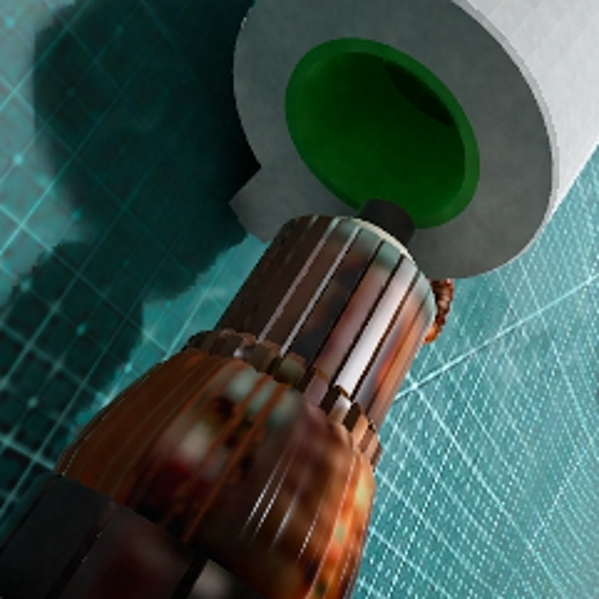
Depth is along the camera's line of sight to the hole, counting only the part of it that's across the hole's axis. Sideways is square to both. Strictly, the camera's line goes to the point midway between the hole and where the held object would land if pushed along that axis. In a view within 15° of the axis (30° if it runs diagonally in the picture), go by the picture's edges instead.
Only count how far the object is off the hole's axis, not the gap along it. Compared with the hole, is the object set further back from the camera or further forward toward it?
Further back
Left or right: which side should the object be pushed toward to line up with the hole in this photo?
left
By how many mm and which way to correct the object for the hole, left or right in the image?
6.8 mm left
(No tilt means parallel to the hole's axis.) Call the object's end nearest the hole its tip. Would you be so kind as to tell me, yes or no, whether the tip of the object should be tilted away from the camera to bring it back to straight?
Yes
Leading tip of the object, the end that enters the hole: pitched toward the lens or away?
Toward the lens
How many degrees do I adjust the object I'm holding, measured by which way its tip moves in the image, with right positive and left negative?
8°
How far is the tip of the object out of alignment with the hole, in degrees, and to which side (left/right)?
8 degrees, left
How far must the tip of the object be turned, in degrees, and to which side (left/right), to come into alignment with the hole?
8 degrees, right
